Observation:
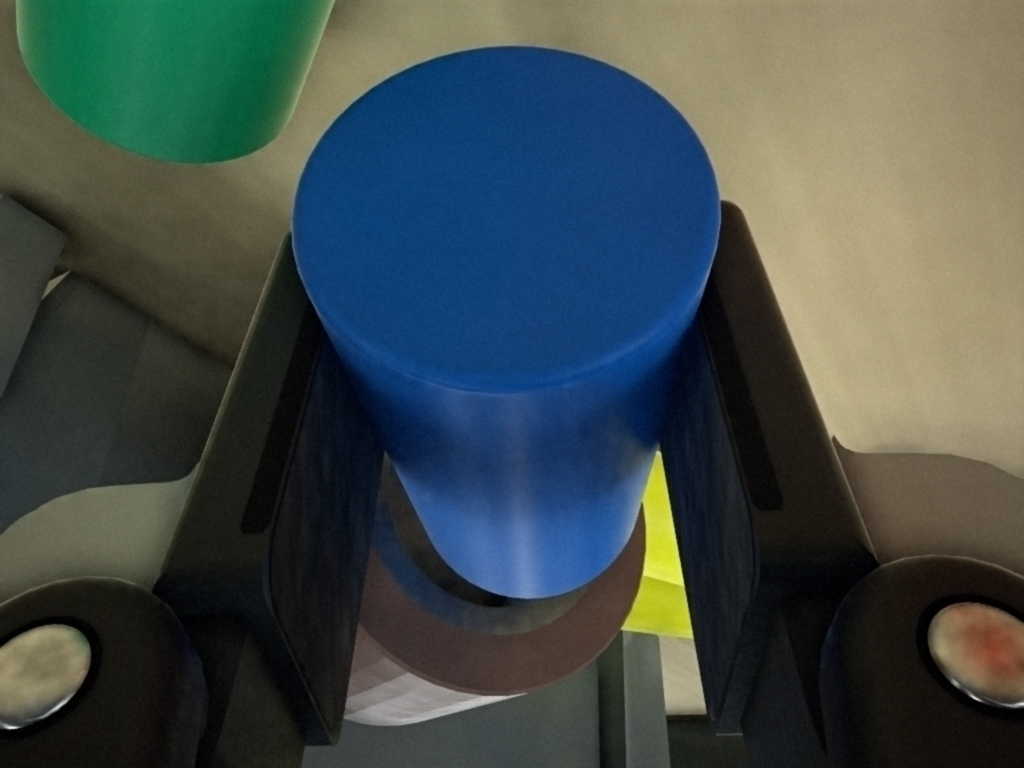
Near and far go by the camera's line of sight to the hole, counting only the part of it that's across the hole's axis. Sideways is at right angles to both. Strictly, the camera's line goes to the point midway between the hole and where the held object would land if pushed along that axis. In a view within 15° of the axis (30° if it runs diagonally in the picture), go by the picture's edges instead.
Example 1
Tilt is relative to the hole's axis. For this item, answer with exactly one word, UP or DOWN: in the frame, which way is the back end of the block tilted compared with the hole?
UP
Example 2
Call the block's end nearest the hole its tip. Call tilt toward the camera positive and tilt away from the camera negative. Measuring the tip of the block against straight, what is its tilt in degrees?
-22°
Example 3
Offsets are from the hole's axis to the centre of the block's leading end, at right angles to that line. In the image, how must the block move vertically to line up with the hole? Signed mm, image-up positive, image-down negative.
+2.1 mm
